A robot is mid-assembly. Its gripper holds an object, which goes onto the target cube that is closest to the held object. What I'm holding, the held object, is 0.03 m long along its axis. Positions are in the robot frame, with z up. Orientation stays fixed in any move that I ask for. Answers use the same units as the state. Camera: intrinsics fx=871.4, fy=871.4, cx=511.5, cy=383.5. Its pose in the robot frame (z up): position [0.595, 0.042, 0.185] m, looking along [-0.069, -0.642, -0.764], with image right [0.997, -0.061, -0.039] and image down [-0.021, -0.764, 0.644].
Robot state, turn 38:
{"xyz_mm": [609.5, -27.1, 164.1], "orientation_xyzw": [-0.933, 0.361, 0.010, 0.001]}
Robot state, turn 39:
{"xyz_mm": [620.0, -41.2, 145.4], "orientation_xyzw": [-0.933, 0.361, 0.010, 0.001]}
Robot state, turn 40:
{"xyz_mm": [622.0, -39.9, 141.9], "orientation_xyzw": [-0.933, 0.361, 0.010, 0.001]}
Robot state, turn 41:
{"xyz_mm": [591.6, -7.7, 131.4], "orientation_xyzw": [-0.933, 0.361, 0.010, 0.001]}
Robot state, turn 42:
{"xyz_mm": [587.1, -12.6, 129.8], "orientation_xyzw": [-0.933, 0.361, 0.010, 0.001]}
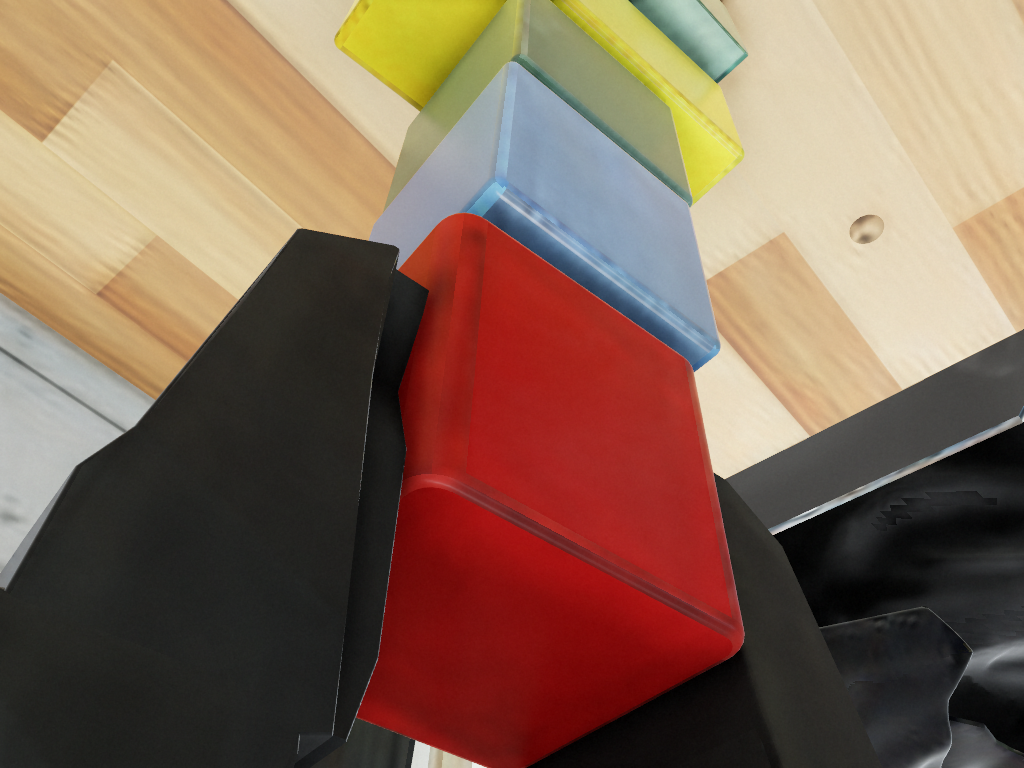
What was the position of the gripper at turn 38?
[609.5, -27.1, 164.1]

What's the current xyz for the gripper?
[587.1, -12.6, 129.8]

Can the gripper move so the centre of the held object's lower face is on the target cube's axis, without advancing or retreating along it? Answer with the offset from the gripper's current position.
[2.6, 0.0, 0.0]
